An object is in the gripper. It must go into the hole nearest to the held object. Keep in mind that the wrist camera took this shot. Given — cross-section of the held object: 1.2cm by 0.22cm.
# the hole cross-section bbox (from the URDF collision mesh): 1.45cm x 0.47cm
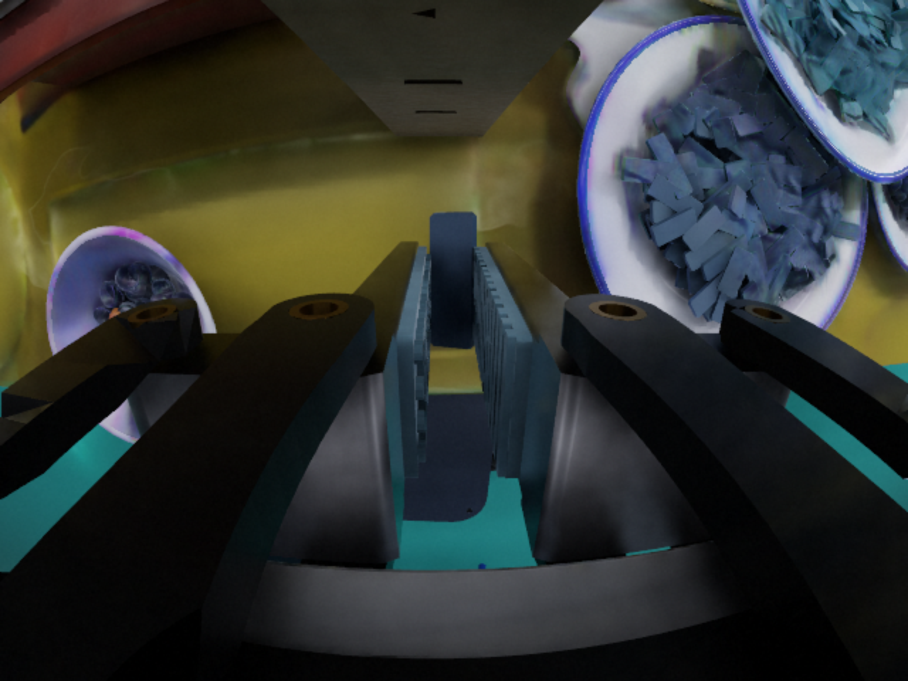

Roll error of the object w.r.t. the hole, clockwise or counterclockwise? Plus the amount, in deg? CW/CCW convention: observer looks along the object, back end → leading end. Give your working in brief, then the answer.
Across its leading end, its midline runs from (430, 212) to (474, 211)
Matched to the hole, that would run from (428, 211) to (476, 211)
So it's rolled about 23° counterclockwise
=> 23° counterclockwise

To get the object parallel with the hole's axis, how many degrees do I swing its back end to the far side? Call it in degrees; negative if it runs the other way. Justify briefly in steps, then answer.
If it were straight, the object would be seen about 93° from end-on
It's seen about 86° from end-on
Its back end leans 93 - 86 = 7° to the near side, so its leading end points to the far side
=> 7
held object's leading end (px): (452, 211)
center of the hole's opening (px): (433, 81)
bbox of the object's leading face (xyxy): [429, 210, 476, 212]
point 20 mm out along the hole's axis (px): (432, 160)
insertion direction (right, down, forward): [0.01, -0.94, -0.34]
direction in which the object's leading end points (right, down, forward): [0.00, -0.98, -0.22]
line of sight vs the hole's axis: 77°
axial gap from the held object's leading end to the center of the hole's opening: 32.7 mm
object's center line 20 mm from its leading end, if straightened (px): (451, 290)
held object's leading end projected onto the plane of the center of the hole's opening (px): (454, 82)
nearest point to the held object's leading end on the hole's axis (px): (431, 211)
